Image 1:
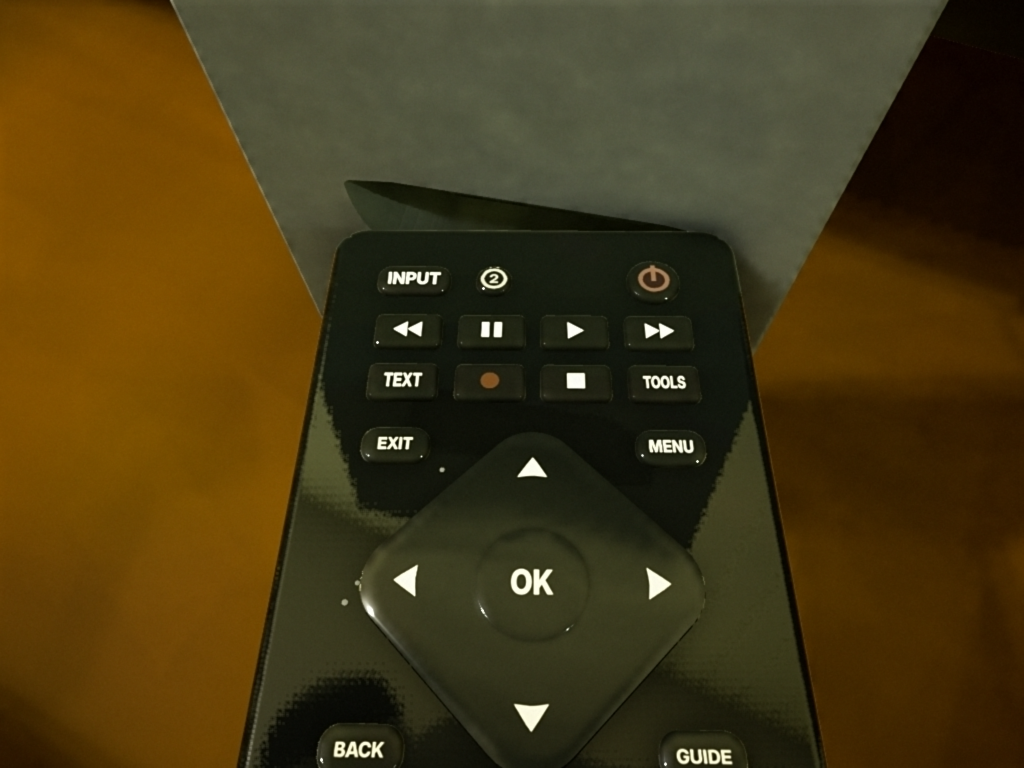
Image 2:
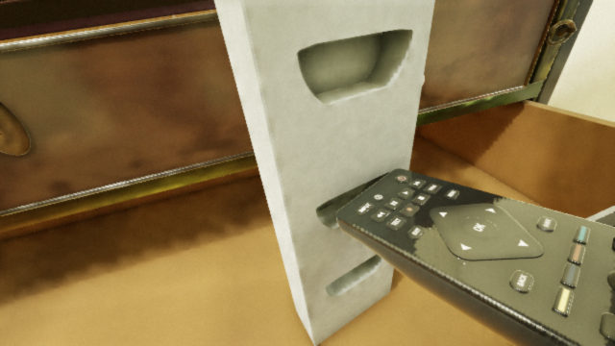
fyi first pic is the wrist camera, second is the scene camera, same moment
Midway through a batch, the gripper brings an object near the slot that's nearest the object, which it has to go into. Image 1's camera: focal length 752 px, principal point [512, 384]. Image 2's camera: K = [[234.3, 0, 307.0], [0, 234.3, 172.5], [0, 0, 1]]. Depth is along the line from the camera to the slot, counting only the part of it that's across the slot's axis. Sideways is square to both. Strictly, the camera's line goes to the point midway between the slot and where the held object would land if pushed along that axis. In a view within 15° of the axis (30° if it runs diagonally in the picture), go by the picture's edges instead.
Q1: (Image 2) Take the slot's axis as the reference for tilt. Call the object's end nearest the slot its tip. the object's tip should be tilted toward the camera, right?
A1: no
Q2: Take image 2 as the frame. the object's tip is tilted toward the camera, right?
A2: yes
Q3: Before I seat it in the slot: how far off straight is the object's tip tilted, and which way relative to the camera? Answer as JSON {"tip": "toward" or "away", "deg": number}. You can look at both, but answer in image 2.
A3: {"tip": "toward", "deg": 2}
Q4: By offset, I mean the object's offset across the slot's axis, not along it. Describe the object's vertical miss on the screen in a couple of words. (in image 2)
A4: Too far up
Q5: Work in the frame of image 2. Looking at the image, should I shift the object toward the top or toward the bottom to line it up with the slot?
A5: Shift it toward the bottom of the image.
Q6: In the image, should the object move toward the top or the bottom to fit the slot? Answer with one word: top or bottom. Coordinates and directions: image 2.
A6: bottom
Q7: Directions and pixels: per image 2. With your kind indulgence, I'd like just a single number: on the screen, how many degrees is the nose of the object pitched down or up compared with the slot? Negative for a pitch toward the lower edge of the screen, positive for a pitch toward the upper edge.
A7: -13°
